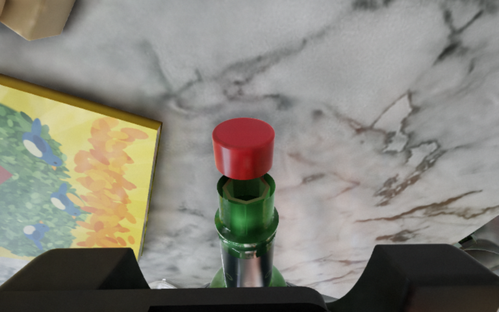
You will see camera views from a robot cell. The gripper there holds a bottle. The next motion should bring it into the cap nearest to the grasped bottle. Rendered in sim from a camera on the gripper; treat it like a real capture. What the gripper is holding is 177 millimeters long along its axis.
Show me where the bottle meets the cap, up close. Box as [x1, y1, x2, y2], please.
[160, 100, 360, 300]
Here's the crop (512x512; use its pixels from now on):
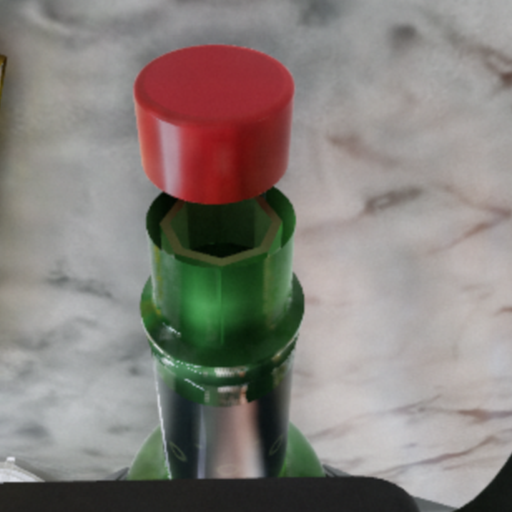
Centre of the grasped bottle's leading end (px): (220, 215)
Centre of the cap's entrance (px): (215, 154)
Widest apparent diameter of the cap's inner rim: 142 px
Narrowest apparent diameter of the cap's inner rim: 87 px
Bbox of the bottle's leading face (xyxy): [146, 173, 295, 268]
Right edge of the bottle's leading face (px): (295, 213)
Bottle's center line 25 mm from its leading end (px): (223, 328)
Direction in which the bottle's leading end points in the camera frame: [-0.01, -0.86, -0.52]
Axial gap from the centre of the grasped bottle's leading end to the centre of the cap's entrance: 4 mm
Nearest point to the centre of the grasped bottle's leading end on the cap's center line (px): (216, 174)
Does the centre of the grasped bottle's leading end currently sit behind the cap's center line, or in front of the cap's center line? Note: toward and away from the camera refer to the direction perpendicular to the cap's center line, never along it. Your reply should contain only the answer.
In front
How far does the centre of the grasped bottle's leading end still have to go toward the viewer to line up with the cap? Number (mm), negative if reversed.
-10
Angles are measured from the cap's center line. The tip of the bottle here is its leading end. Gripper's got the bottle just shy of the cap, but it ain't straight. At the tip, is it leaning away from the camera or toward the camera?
Away
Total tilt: 6 degrees
